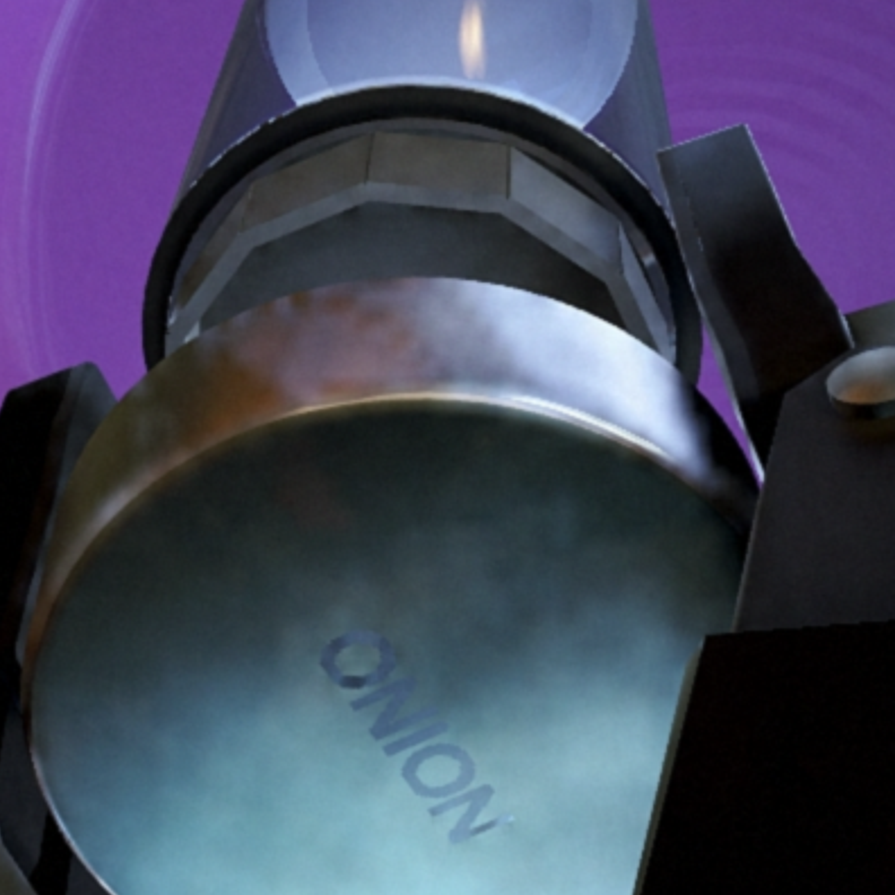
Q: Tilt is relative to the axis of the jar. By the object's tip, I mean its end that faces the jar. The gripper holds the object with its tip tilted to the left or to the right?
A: The tip is tilted to the left.
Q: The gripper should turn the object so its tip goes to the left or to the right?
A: So the tip goes to the right.
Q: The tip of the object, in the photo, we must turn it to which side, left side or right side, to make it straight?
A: right
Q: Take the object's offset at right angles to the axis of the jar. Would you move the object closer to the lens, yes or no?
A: No
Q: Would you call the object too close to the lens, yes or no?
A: Yes
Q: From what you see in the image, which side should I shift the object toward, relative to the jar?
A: The left
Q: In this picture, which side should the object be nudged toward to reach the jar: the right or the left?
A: It should be nudged toward the left.
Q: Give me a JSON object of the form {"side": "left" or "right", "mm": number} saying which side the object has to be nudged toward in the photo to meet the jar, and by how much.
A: {"side": "left", "mm": 0.9}
